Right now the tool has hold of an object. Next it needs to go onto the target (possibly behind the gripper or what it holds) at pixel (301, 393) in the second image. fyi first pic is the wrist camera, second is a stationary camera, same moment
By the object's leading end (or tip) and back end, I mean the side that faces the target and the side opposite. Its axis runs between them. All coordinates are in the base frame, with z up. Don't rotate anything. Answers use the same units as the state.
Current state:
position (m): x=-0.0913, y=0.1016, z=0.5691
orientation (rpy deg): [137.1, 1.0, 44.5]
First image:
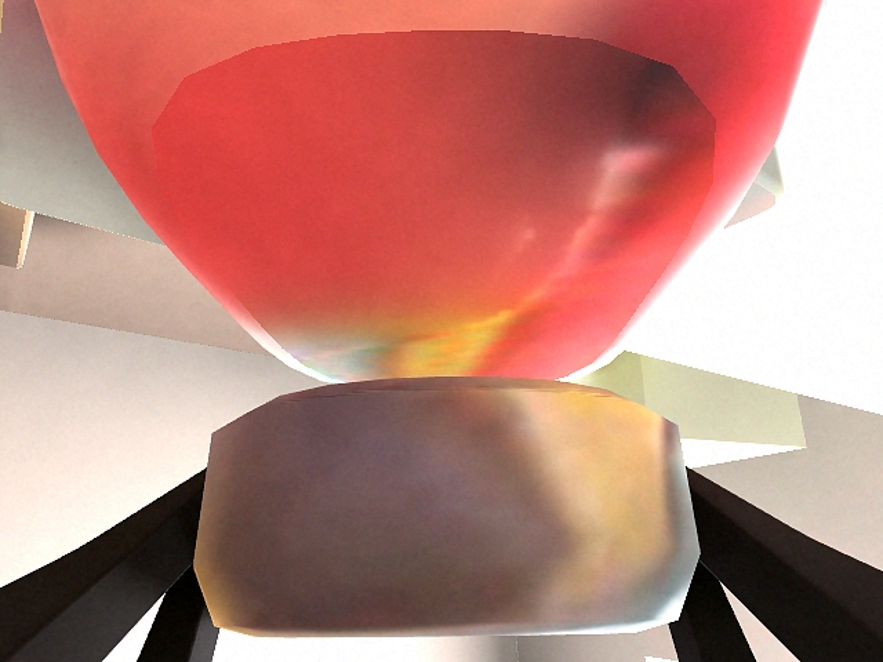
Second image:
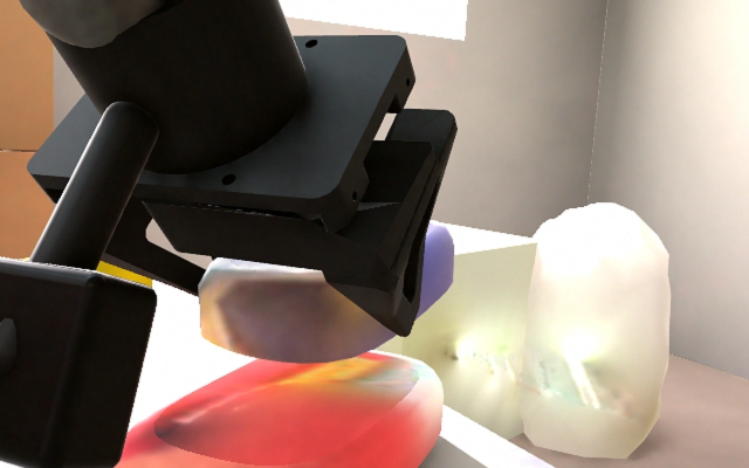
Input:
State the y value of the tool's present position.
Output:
0.1016
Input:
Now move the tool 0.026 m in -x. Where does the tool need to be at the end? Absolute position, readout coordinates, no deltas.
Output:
x=-0.1173, y=0.1016, z=0.5691
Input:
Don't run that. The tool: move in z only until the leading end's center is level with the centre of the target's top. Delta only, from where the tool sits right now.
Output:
x=0.0000, y=0.0000, z=-0.0270
